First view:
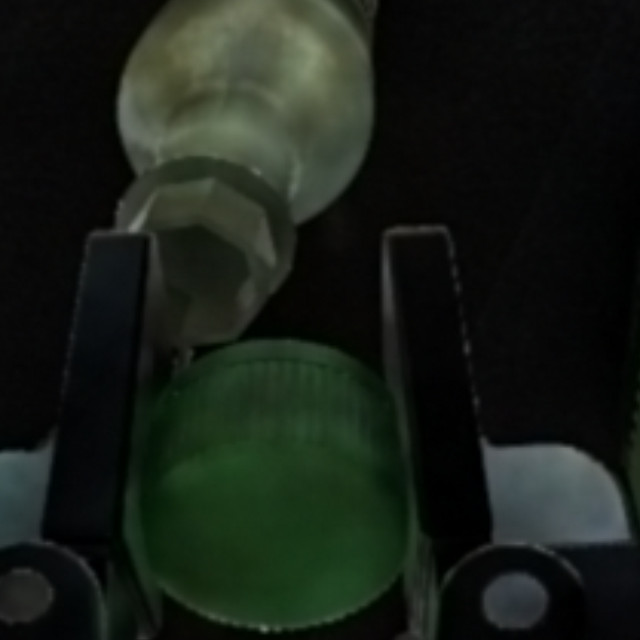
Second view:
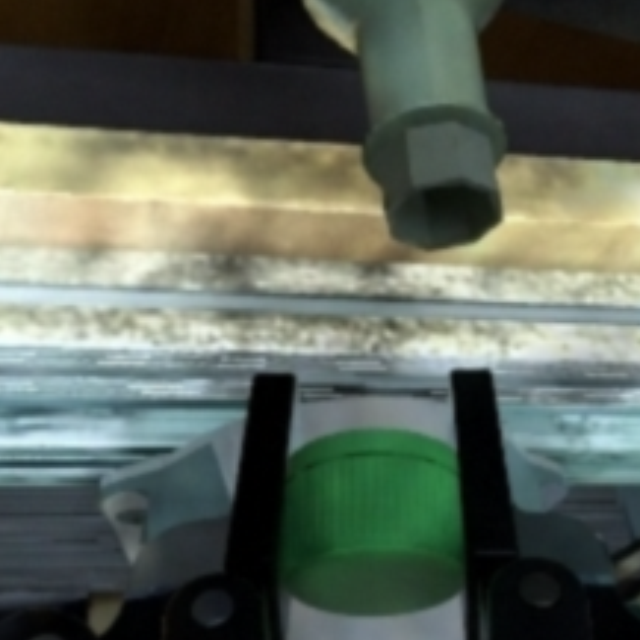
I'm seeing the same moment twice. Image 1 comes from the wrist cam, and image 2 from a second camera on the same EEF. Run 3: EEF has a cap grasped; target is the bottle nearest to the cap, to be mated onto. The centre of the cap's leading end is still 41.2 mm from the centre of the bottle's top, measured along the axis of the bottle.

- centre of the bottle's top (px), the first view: [189, 282]
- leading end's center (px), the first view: [277, 441]
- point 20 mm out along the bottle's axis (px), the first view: [163, 359]
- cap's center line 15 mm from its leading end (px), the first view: [273, 538]
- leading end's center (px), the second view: [374, 471]
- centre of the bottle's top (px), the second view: [444, 216]
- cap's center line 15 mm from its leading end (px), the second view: [376, 579]
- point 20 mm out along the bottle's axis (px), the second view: [461, 320]
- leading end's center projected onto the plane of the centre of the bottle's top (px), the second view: [353, 234]
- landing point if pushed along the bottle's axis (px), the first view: [305, 260]
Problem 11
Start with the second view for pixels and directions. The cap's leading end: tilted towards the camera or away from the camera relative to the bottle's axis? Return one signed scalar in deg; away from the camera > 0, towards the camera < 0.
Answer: +3
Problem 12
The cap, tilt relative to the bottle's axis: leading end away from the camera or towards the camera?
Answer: away
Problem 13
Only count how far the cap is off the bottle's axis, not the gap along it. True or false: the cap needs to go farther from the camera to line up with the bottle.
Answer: False
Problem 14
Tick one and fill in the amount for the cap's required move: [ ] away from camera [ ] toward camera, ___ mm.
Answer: Toward camera, 2.1 mm
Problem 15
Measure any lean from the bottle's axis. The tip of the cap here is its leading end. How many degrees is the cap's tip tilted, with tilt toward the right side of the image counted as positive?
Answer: 3°
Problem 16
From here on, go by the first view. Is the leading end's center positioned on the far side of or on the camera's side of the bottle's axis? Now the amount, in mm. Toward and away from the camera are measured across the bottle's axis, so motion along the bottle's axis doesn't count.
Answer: camera's side, 7.3 mm
